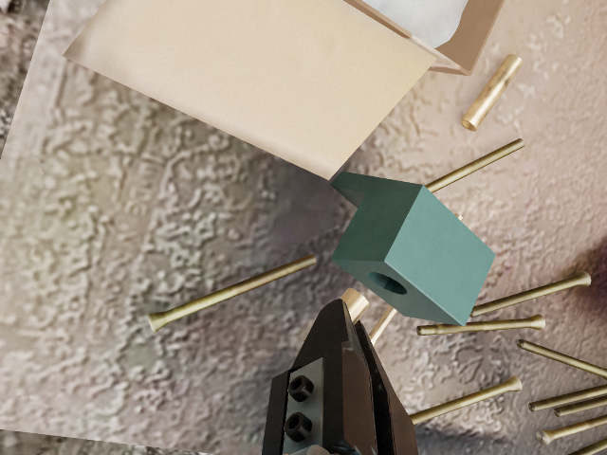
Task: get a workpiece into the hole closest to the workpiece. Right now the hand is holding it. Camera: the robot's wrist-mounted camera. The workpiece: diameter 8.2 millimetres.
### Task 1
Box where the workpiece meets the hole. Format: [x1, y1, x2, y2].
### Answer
[300, 200, 420, 320]
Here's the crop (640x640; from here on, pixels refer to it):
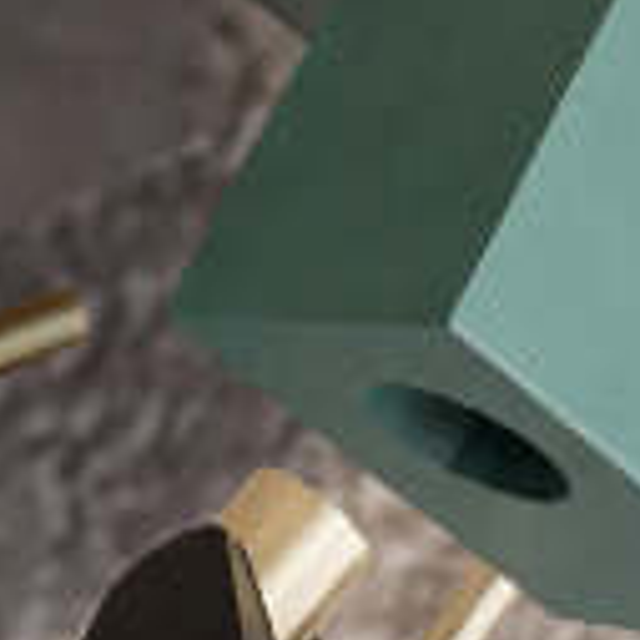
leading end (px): (314, 517)
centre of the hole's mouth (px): (465, 443)
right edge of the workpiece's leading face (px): (372, 565)
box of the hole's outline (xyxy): [362, 383, 570, 501]
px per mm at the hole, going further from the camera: 4.8
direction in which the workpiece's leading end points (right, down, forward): [0.65, -0.69, 0.30]
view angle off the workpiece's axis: 74.2°
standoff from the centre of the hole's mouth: 11 mm
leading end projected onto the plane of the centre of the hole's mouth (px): (400, 350)
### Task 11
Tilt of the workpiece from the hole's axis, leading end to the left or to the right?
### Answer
right
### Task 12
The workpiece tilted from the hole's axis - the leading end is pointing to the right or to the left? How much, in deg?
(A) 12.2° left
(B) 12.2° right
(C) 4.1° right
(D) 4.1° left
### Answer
B
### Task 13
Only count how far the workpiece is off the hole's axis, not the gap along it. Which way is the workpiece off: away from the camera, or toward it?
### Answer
toward
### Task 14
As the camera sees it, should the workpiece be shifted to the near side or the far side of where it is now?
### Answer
the far side
